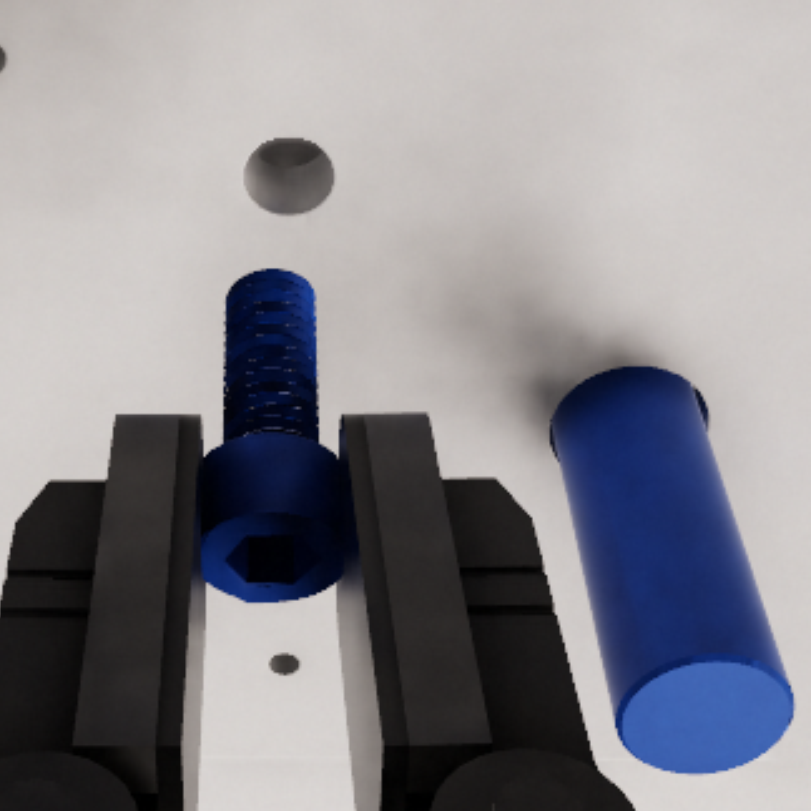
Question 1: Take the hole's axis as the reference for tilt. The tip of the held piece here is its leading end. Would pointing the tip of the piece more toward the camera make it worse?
Yes
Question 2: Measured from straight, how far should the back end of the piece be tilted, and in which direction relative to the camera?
11°, toward the camera
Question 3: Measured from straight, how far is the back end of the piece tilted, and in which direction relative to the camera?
11°, away from the camera
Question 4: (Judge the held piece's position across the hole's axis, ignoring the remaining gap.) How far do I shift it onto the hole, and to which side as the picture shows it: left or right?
1.9 mm to the right
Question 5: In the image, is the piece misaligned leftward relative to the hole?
Yes
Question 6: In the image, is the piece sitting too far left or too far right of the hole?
Left
